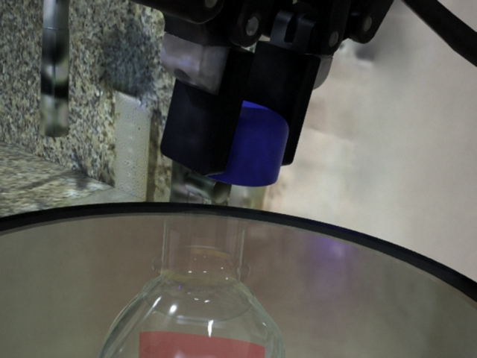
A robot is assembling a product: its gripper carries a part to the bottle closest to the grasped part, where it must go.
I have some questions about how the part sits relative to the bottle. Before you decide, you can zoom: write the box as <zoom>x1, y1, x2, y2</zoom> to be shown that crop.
<zoom>150, 70, 340, 260</zoom>
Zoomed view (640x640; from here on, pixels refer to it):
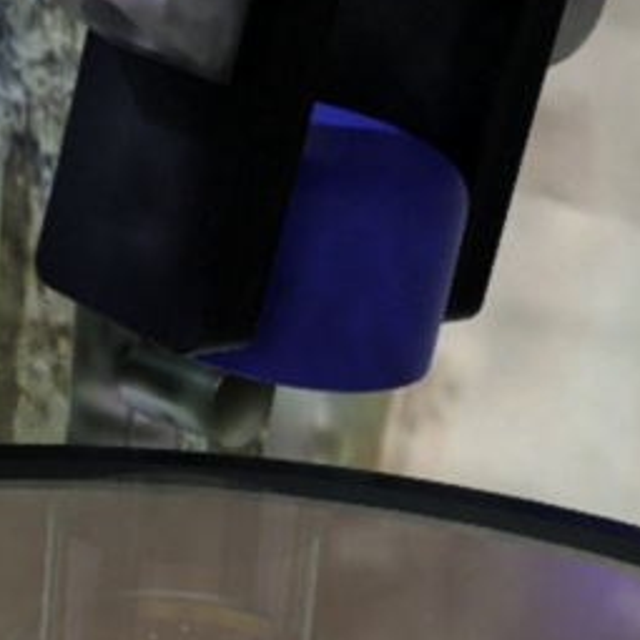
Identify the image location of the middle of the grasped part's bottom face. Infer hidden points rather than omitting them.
(271, 329)
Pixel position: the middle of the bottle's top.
(185, 516)
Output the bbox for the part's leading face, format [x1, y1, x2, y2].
[111, 270, 428, 395]
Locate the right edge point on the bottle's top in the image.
(321, 528)
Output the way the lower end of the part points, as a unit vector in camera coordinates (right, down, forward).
[-0.22, 0.92, 0.32]
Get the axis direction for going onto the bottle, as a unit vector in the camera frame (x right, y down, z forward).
[-0.09, 0.96, 0.27]
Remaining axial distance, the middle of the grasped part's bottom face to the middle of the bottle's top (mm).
16.3 mm
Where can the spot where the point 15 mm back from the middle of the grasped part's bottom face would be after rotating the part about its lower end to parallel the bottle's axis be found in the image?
(285, 176)
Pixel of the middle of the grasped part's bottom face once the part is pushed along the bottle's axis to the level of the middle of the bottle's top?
(256, 490)
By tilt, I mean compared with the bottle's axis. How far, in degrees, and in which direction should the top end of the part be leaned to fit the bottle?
7.7° to the left
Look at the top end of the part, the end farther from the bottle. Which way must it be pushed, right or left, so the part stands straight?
Left
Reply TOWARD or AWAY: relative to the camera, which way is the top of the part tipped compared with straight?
TOWARD
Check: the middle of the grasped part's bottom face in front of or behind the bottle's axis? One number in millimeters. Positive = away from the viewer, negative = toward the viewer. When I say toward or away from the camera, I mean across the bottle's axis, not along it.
9.5
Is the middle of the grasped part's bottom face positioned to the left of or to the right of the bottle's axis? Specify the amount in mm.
Right, 6.6 mm
